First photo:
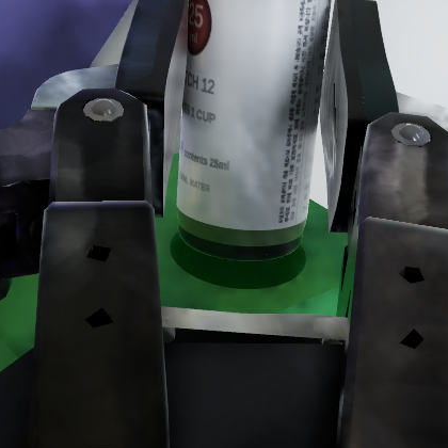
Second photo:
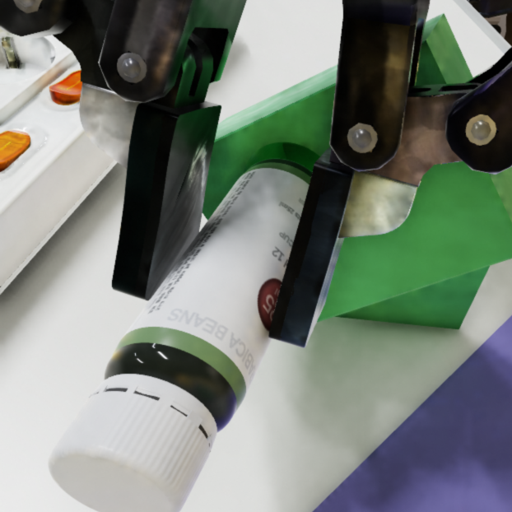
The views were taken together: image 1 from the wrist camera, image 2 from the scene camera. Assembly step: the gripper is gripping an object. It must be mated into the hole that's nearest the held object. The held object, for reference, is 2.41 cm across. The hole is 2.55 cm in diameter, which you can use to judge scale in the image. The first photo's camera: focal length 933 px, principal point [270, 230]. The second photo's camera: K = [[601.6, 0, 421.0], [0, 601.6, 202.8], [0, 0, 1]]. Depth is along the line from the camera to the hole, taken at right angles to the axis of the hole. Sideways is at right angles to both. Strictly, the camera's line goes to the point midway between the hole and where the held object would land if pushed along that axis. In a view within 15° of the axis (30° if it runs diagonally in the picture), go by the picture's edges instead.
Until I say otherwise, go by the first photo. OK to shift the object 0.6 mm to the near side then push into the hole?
No. Tilt the object's back end 9.1° to the near side, pivoting on its leading end. Then make that move, and slide it straight in.
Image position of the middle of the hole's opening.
[238, 251]
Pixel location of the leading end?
[239, 242]
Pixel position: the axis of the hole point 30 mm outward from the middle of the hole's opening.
[256, 101]
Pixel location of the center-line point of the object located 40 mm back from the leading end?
[258, 25]
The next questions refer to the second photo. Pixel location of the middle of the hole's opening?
[290, 188]
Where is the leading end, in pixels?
[288, 193]
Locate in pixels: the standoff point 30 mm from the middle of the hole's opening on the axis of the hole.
[243, 248]
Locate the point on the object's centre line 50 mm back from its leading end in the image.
[199, 343]
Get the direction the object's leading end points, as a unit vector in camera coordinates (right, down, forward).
[0.16, -0.58, 0.80]
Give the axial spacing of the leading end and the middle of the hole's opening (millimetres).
1.6 mm
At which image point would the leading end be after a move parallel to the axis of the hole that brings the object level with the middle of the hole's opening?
[290, 190]
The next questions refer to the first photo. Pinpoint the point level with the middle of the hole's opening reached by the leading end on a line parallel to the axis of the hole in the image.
[238, 249]
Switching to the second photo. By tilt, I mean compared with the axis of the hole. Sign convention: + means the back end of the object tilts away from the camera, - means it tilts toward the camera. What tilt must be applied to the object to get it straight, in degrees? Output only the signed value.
-7.9
